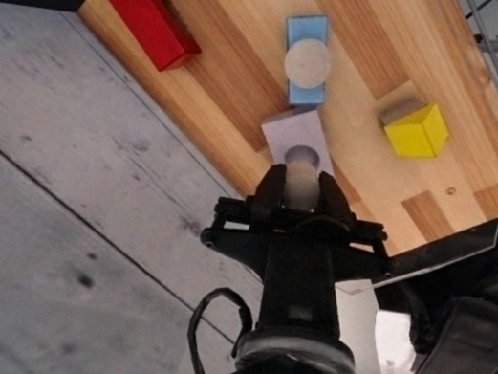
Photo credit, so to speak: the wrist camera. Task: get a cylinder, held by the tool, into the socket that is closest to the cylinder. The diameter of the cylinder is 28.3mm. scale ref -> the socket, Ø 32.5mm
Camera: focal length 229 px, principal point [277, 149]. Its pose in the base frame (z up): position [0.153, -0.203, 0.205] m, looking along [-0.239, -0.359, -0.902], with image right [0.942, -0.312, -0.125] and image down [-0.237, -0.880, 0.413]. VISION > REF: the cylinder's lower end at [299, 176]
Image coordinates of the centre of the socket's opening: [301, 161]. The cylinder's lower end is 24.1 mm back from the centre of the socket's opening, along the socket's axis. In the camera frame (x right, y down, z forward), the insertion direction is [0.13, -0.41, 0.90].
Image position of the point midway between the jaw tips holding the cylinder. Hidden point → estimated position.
[300, 178]
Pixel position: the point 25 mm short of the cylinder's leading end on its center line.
[299, 192]
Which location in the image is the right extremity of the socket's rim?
[319, 163]
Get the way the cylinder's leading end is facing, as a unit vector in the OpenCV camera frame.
[0.08, -0.31, 0.95]
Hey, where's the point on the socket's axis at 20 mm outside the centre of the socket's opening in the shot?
[300, 173]
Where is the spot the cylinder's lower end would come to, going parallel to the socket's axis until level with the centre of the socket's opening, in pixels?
[300, 162]
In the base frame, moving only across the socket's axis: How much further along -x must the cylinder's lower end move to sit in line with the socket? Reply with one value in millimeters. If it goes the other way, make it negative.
-0.9
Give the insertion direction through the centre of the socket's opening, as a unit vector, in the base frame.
[0.00, 0.00, -1.00]
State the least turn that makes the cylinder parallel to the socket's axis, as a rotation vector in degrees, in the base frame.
[5, -4, 0]
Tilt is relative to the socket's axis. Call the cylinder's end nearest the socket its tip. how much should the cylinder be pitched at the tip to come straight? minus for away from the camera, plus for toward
+6.4°
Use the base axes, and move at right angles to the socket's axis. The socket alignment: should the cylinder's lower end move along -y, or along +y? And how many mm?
+y, 0.6 mm
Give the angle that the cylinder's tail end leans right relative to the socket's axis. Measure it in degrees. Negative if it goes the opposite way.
2.3
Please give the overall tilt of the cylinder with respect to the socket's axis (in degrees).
6.8°
